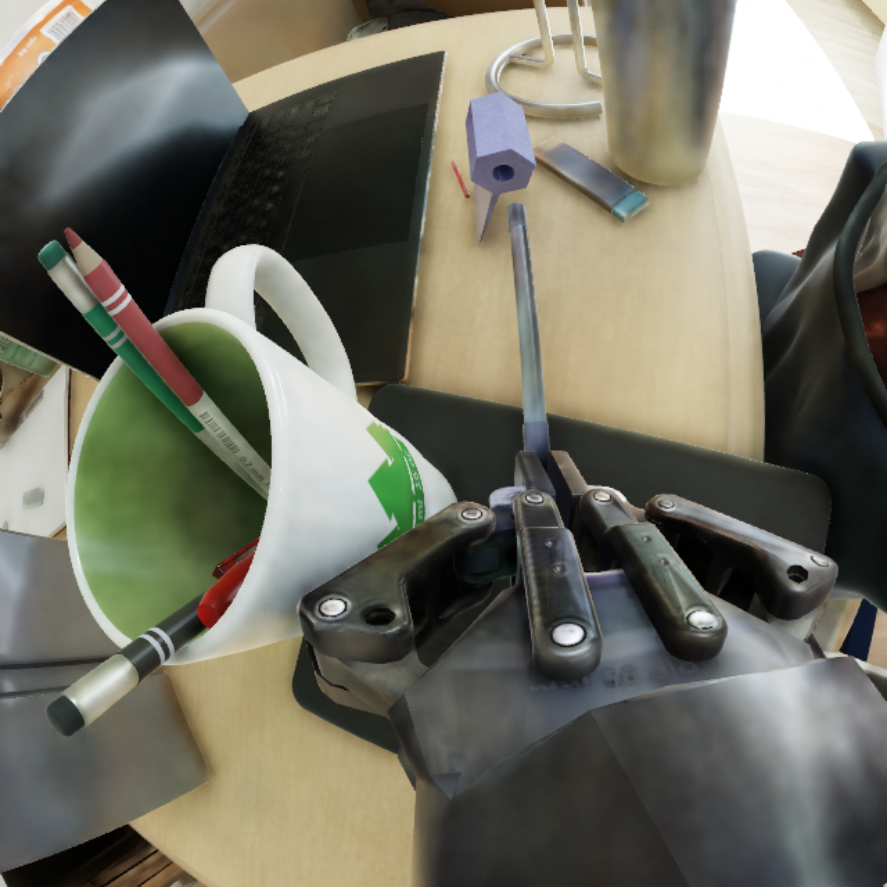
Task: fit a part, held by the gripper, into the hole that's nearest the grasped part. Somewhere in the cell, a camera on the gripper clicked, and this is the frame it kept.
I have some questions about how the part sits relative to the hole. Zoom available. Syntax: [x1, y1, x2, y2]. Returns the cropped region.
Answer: [430, 120, 570, 260]
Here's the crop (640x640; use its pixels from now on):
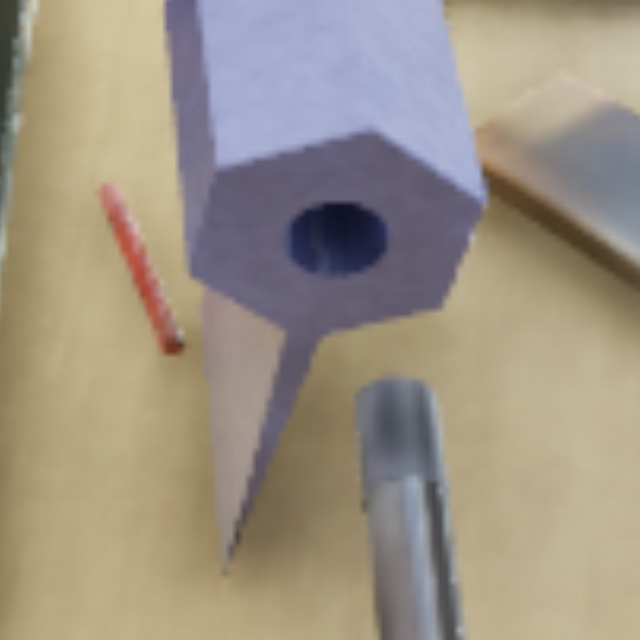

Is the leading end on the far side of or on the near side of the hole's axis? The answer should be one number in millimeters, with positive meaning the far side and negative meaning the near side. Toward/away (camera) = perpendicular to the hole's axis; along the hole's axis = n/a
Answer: 2.9

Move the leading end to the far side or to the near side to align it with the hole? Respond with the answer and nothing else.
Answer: Near side
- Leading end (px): (393, 397)
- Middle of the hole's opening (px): (336, 239)
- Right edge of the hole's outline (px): (389, 233)
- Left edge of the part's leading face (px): (351, 401)
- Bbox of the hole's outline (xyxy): [282, 201, 389, 276]
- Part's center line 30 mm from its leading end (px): (419, 614)
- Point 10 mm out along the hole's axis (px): (344, 298)
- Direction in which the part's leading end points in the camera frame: [-0.01, -0.98, 0.22]
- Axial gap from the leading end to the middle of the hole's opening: 23.5 mm
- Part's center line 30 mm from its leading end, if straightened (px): (425, 611)
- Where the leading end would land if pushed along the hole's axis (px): (371, 254)
